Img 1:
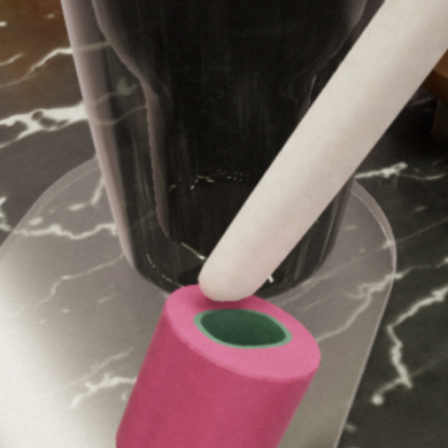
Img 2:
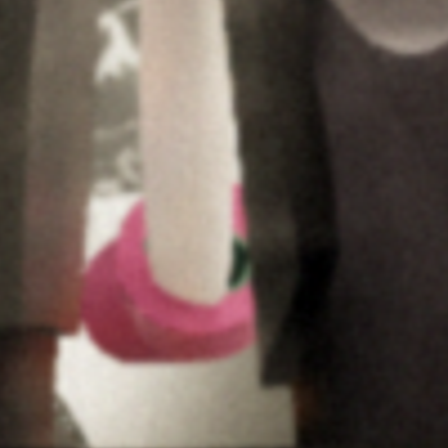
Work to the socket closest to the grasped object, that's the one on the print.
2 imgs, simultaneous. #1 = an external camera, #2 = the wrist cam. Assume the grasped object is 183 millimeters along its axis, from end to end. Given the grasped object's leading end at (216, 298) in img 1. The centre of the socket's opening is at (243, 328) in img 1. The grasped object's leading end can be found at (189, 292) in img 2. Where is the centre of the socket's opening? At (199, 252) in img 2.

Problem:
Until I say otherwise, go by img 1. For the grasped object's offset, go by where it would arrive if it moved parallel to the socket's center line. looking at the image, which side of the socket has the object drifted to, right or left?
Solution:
left
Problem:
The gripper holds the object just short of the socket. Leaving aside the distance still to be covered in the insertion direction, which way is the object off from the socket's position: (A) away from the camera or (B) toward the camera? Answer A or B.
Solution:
A
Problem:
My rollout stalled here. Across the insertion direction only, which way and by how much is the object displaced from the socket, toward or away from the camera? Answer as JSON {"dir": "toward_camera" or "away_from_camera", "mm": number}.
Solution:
{"dir": "away_from_camera", "mm": 3.9}
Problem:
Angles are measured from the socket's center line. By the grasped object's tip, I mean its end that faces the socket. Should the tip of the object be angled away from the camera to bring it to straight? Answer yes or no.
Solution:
no
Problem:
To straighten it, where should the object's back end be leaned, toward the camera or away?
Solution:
It should be leaned away from the camera.
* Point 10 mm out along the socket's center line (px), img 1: (264, 279)
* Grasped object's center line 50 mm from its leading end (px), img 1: (396, 53)
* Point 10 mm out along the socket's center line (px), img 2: (199, 239)
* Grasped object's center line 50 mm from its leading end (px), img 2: (187, 144)
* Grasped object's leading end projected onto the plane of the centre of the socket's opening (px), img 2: (189, 294)
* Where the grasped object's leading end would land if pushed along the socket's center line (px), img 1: (213, 304)
